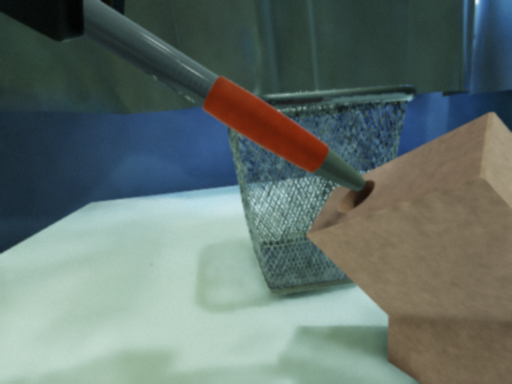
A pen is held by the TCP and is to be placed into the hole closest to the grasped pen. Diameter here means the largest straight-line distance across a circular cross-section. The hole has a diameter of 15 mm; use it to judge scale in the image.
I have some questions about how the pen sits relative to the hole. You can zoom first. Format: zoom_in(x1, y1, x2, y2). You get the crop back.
zoom_in(230, 110, 420, 300)
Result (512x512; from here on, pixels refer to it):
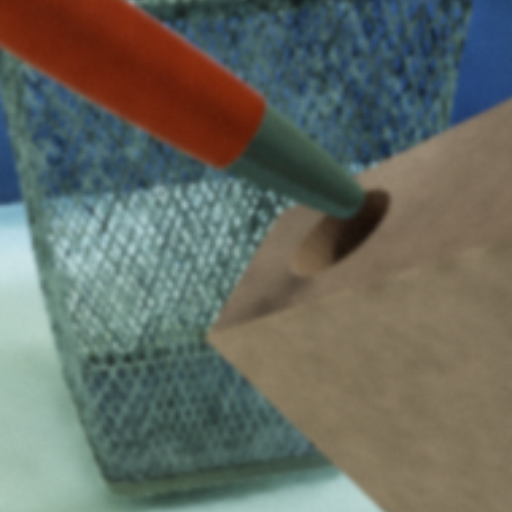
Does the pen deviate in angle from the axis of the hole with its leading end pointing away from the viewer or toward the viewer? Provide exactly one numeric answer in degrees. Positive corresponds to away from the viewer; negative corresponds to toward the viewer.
8
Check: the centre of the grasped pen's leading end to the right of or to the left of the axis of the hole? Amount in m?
right, 0.0036 m
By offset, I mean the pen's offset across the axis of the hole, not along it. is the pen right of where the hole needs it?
yes
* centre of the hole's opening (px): (338, 232)
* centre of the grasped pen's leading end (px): (354, 204)
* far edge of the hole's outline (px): (324, 216)
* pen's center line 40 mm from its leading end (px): (72, 29)
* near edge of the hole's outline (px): (354, 250)
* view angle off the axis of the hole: 69 degrees
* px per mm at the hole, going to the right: 8.3
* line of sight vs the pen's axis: 62 degrees
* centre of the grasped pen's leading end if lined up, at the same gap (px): (327, 221)
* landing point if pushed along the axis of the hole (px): (364, 215)
